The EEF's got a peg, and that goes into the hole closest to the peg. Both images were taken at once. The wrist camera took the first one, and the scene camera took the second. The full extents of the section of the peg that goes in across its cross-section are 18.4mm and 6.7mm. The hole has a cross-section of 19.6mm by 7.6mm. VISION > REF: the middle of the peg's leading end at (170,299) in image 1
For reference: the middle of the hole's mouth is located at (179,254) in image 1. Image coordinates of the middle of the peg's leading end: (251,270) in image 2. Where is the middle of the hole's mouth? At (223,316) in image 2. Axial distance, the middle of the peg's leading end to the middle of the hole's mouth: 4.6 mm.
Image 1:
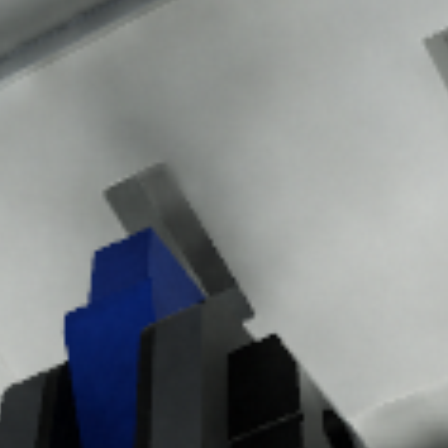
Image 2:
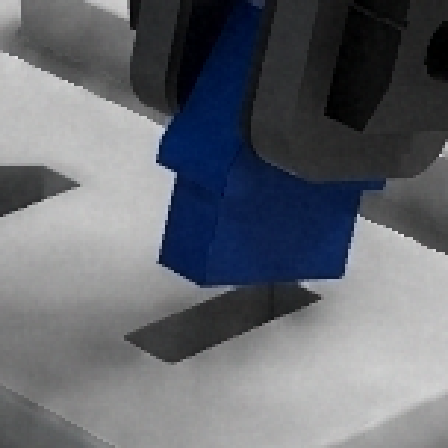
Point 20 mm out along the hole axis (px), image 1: (143,350)
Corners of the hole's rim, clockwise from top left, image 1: (100,191), (163,161), (257,316), (194,343)
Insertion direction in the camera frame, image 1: [0.16, -0.45, 0.88]
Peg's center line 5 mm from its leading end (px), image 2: (261,220)
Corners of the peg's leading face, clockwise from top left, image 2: (156,262), (297,254), (343,278), (202,287)
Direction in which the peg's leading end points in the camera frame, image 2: [-0.21, 0.95, 0.23]
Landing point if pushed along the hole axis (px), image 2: (252,314)
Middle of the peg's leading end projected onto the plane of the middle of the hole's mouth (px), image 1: (177,278)
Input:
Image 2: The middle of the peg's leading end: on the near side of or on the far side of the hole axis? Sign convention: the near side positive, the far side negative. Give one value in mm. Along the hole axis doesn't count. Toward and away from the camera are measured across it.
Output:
-0.3
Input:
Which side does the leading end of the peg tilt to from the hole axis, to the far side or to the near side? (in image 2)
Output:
Near side
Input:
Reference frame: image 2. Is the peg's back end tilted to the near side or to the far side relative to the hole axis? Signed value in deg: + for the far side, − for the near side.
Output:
+10
